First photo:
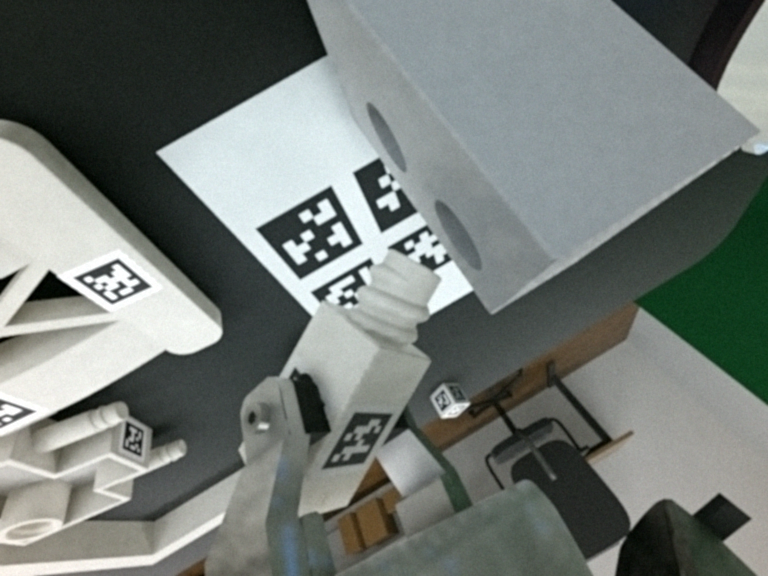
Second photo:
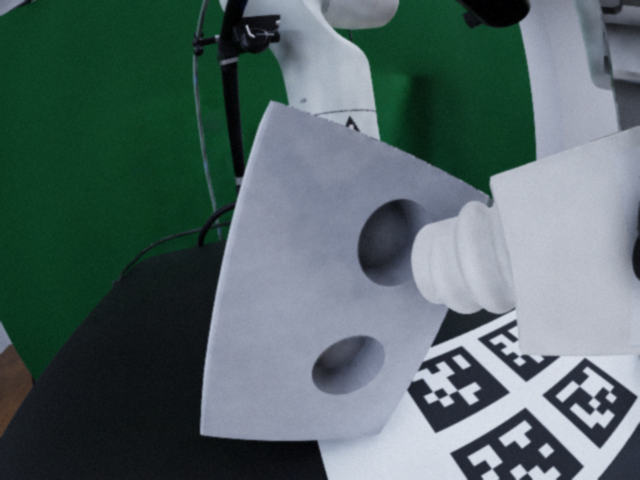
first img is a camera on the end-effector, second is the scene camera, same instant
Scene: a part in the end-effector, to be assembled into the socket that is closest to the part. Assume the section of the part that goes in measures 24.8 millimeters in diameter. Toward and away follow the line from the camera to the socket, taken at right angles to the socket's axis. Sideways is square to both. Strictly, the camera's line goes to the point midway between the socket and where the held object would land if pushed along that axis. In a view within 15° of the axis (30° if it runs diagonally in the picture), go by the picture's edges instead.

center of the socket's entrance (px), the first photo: (457, 235)
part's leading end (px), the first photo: (416, 263)
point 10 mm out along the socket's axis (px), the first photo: (431, 252)
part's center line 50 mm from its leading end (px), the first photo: (341, 393)
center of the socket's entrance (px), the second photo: (398, 244)
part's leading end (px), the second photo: (436, 263)
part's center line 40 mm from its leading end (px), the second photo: (599, 236)
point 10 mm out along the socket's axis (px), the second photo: (418, 254)
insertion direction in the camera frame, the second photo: [-0.28, -0.26, 0.93]
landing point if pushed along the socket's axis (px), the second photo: (403, 246)
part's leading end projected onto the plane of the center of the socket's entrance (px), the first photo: (456, 237)

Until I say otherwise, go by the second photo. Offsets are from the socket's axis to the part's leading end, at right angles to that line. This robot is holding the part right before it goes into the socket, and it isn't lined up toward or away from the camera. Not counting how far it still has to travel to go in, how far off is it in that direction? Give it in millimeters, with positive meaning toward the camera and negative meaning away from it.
-2 mm

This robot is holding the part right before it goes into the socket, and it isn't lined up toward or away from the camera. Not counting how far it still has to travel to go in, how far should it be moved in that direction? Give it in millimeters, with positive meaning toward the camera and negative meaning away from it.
+2 mm

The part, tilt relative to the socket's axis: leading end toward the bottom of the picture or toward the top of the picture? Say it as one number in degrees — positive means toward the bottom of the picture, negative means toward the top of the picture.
+28

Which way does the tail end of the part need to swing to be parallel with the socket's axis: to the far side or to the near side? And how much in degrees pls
near side, 3°

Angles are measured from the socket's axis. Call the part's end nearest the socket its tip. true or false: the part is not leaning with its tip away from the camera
true

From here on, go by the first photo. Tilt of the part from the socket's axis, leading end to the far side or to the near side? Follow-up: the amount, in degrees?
0°

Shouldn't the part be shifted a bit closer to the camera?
Yes
